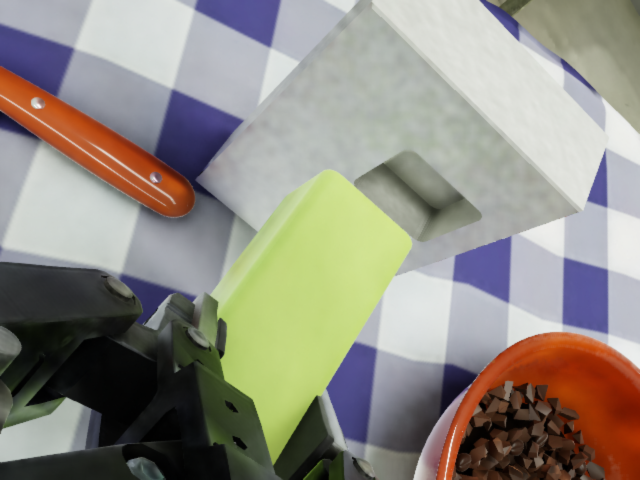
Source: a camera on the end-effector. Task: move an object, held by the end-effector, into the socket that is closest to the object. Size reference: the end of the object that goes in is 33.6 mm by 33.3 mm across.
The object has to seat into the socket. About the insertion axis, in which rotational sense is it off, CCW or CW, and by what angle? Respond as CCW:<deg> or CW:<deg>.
CCW:2

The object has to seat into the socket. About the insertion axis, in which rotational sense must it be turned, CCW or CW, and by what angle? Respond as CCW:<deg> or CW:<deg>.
CW:2

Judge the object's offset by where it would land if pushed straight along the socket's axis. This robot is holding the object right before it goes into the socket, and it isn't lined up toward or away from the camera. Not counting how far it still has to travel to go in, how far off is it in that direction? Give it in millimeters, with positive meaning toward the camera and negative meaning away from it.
+12 mm

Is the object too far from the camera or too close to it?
Too close to the camera, by 12 mm.

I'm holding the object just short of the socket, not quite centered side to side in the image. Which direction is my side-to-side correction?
Rightward.

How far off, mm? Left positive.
15 mm

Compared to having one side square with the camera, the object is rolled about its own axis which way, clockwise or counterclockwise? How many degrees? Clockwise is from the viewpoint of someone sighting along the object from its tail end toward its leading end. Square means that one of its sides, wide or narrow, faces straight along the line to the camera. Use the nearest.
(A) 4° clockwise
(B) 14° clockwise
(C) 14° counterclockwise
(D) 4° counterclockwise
B

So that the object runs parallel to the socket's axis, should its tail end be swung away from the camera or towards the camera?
Towards

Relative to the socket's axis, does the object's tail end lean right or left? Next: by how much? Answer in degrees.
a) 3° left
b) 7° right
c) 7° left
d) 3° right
a

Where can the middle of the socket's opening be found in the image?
(415, 199)

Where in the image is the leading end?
(349, 214)

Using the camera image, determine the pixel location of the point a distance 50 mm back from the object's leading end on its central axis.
(254, 352)

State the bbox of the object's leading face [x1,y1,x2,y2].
[287, 162, 418, 258]

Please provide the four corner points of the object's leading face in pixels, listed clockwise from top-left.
(287, 193), (333, 162), (418, 239), (363, 258)

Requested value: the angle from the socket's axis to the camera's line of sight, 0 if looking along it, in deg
53°

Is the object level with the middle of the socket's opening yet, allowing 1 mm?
No

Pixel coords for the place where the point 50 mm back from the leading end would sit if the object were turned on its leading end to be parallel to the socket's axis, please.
(265, 354)

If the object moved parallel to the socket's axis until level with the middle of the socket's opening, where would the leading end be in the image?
(385, 156)
